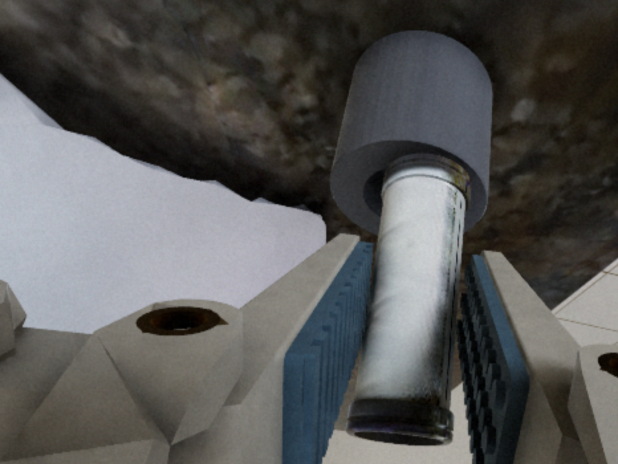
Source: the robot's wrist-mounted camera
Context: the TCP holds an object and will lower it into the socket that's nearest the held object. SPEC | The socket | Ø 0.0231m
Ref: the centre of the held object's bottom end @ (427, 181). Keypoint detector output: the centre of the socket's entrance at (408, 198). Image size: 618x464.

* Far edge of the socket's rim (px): (405, 226)
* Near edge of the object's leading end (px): (432, 152)
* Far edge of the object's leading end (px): (424, 206)
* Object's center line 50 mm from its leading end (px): (404, 394)
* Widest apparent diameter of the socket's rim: 93 px
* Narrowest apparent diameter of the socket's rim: 59 px
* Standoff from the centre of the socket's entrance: 2.4 mm
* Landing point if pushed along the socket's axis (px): (428, 173)

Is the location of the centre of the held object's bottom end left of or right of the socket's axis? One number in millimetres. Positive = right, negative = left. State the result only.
4.0

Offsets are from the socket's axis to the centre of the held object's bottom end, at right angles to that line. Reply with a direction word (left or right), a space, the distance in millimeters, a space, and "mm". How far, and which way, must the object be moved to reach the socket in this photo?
left 4.0 mm

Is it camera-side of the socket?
Yes.

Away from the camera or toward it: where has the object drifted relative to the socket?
Toward it

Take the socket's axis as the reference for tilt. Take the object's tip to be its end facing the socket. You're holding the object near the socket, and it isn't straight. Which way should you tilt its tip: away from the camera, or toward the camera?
away

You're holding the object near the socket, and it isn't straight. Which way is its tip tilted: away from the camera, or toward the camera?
toward

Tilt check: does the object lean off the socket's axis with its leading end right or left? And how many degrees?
0°
